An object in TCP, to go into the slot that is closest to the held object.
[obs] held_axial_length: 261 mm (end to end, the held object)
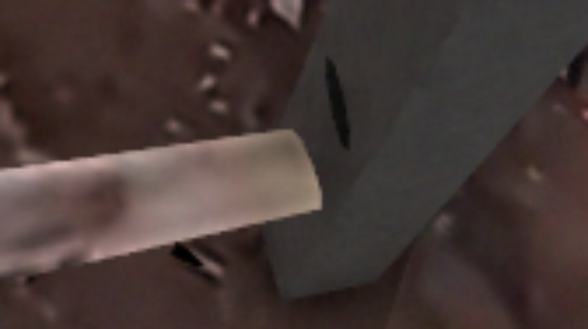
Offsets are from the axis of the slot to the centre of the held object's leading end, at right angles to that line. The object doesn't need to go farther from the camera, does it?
Yes, it does.
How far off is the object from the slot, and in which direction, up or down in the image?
9.9 mm down
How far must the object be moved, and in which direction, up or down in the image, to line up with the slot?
9.9 mm up
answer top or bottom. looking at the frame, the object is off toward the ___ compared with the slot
bottom
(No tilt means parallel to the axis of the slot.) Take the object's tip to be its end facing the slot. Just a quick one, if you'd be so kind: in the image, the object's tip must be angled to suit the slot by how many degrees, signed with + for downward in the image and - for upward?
+2°
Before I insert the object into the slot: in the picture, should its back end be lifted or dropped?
Lifted
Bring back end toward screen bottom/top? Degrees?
Toward screen top, 2°
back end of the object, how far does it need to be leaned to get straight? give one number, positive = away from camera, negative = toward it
+17°
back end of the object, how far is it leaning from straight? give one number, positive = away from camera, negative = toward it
-17°
